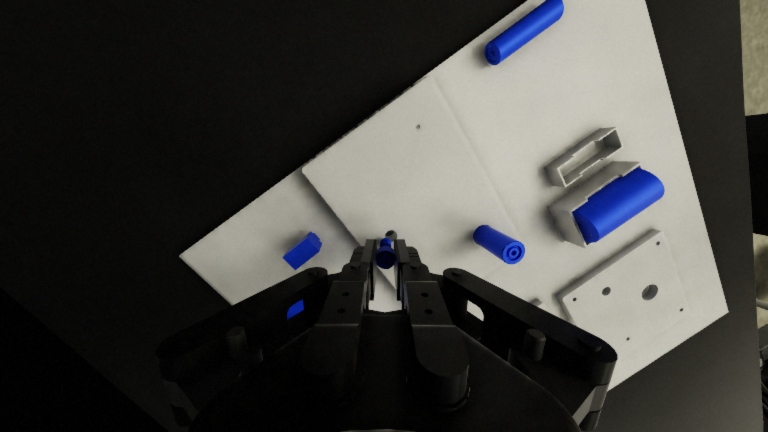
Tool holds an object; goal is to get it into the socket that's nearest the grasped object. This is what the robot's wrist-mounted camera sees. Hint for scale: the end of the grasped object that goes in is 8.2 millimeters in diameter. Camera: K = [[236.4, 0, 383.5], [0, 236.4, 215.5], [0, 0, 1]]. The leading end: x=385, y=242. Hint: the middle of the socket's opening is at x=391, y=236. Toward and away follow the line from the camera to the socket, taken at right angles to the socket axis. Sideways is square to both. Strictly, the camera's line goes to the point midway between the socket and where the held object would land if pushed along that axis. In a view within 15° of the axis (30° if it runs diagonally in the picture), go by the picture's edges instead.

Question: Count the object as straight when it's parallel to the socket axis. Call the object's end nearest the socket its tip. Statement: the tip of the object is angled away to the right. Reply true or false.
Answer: true
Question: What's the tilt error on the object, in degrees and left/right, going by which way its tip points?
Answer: 8° right
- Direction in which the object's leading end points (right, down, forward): [0.01, -0.27, 0.96]
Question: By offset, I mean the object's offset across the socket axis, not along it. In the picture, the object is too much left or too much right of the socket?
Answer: Too much left
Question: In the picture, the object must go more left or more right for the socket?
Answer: More right
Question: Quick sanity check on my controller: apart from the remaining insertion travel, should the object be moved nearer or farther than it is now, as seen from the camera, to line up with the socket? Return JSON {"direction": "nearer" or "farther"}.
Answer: {"direction": "nearer"}
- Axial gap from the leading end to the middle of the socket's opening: 1 mm
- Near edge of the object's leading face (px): x=383, y=238
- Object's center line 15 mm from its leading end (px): x=385, y=251
